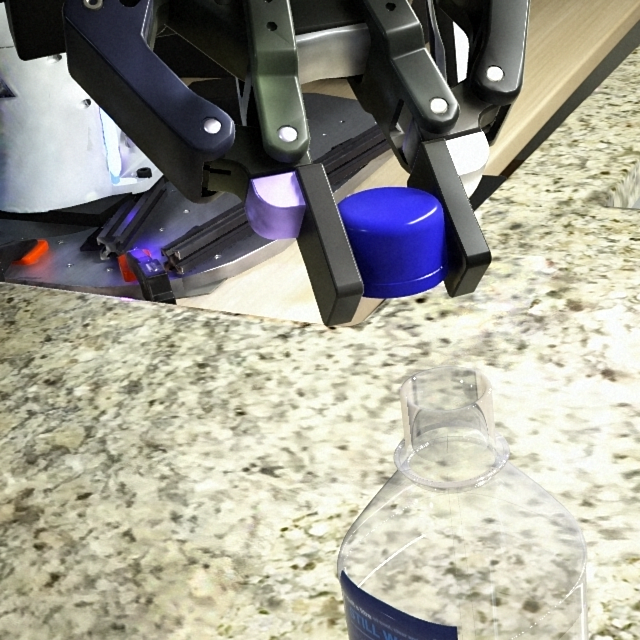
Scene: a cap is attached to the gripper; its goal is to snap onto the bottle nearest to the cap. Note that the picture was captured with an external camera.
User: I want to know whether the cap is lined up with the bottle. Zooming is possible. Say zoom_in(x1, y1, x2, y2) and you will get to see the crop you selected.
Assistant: zoom_in(270, 150, 580, 460)
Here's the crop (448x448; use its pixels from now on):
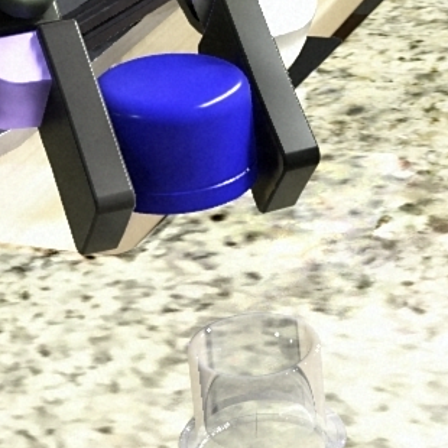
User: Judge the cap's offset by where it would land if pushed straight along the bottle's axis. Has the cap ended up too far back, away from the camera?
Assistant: Yes
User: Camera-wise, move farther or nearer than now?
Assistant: Nearer
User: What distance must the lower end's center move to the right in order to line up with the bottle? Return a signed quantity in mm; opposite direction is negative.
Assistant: +11
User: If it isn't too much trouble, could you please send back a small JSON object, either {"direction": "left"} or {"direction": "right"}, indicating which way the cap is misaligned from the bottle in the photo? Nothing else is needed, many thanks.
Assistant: {"direction": "left"}
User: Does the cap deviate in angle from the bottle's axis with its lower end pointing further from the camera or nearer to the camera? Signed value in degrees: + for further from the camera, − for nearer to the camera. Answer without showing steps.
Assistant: 0
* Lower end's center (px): [174, 179]
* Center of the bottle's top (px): [253, 345]
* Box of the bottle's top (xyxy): [187, 312, 320, 381]
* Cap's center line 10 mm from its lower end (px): [171, 128]
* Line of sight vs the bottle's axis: 59°
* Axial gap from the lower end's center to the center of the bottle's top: 36 mm
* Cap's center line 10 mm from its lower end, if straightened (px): [169, 128]
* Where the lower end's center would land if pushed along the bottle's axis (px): [193, 348]
